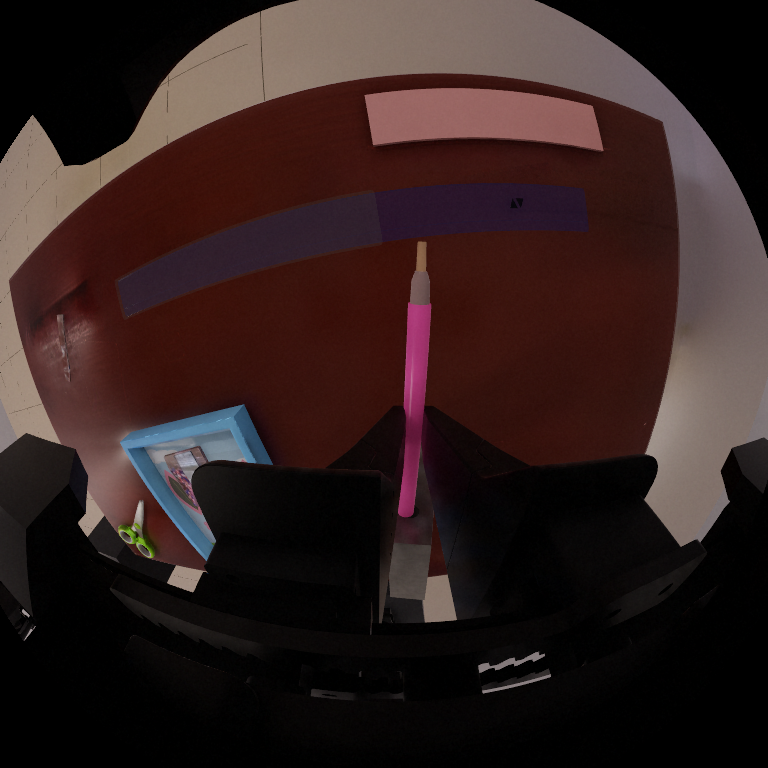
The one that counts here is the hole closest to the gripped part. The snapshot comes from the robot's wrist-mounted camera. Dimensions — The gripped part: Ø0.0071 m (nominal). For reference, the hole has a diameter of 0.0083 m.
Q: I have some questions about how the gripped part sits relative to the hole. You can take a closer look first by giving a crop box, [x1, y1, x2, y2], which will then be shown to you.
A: [360, 450, 460, 550]
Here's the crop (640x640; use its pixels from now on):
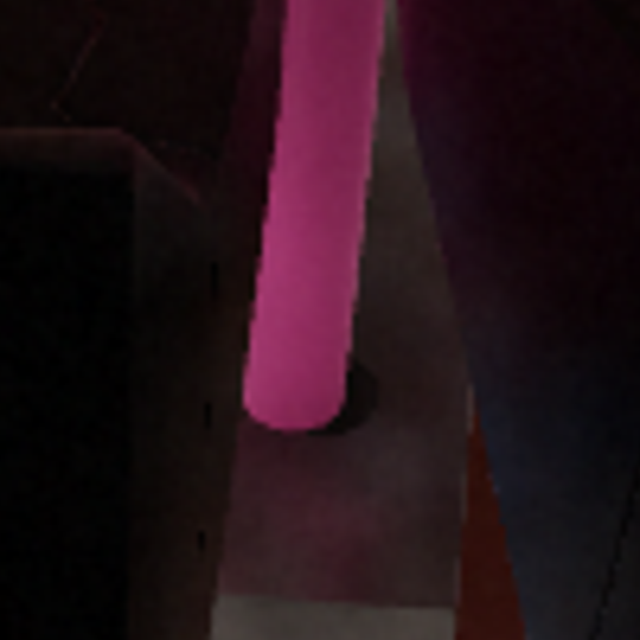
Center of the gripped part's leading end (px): [292, 392]
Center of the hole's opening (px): [321, 394]
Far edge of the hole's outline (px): [321, 352]
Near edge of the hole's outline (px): [321, 437]
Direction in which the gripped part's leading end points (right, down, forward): [-0.02, 0.91, 0.41]
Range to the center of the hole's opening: 14.2 cm
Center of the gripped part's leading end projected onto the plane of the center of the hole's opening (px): [292, 412]
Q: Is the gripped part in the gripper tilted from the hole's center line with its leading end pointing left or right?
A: Left
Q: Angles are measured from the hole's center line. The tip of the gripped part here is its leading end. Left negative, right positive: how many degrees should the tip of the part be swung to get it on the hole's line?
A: 3°
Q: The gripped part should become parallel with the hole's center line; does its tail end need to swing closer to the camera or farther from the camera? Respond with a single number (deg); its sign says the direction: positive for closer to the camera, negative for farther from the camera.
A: -1
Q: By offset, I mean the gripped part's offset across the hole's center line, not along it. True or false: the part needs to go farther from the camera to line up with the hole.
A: True
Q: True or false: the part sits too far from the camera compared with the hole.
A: False
